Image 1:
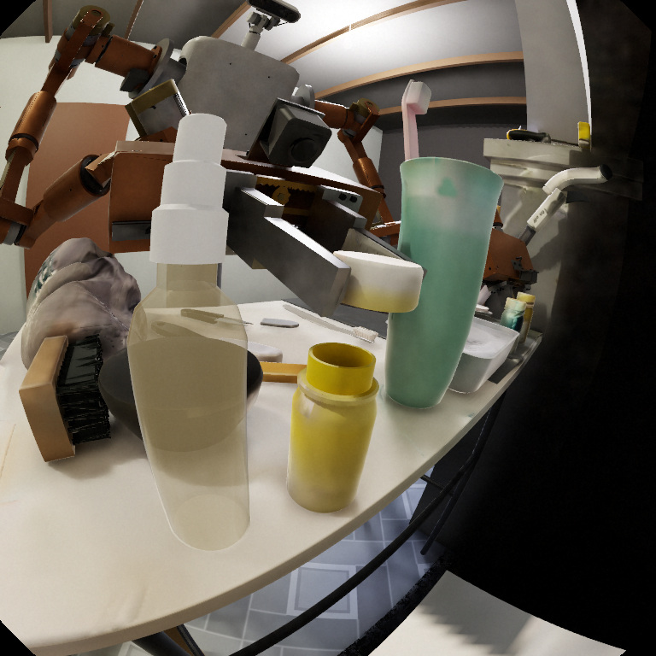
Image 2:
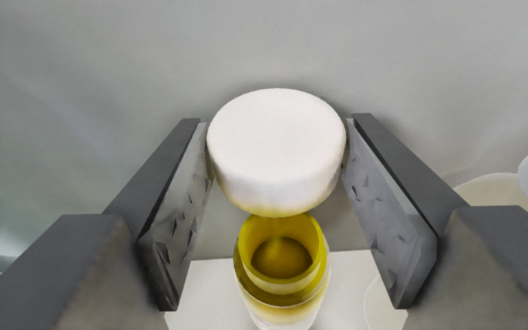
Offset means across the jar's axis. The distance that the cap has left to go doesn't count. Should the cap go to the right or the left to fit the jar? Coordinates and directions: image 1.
It should go to the left.
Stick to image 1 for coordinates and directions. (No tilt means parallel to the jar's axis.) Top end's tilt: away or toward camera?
toward
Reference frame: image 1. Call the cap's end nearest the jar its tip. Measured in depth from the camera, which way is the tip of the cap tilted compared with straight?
Away from the camera
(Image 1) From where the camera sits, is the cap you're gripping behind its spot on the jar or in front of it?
In front
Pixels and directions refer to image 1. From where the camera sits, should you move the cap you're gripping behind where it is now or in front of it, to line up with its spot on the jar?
Behind
